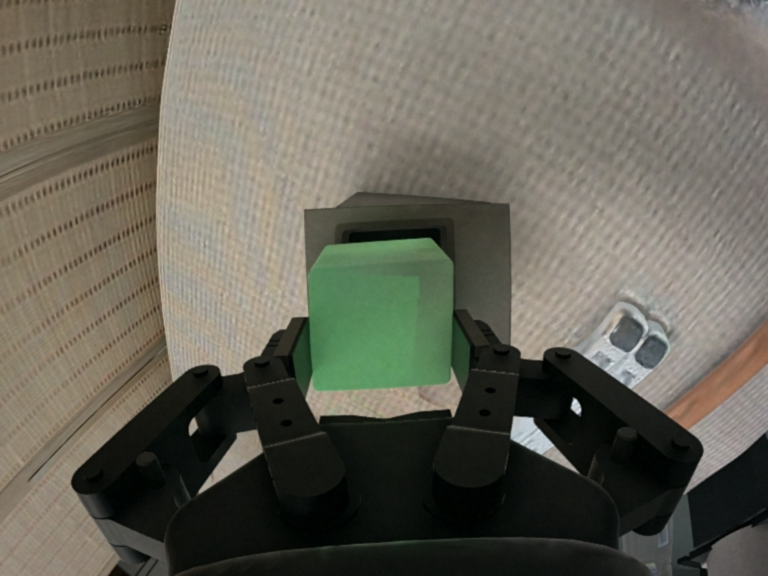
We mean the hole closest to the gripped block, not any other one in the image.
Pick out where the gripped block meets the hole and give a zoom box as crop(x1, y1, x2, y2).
crop(260, 170, 540, 450)
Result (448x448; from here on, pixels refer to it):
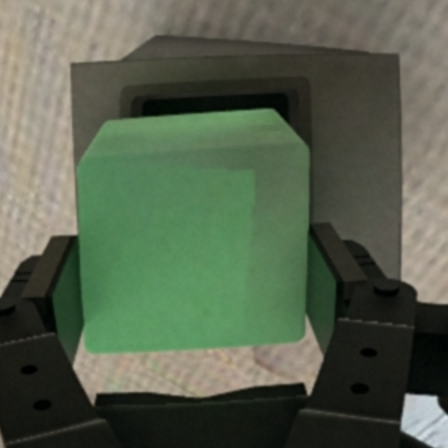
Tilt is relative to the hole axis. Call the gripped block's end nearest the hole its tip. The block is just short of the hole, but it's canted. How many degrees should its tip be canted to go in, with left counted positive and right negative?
-4°
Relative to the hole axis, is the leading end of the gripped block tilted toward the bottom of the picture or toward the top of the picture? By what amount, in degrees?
11° up
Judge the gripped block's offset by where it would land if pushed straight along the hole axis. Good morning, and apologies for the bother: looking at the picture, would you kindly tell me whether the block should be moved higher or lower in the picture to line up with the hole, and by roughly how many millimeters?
Higher, by 6.4 mm
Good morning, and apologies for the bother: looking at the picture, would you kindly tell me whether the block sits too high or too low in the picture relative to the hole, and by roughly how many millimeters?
Too low, by 6.4 mm
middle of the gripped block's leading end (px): (187, 195)
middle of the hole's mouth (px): (211, 173)
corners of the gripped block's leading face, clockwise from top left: (90, 118), (277, 108), (278, 266), (106, 275)
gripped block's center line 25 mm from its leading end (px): (189, 222)
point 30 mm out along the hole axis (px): (210, 181)
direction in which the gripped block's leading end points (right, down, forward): [-0.04, -0.29, 0.96]
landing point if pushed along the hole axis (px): (188, 192)
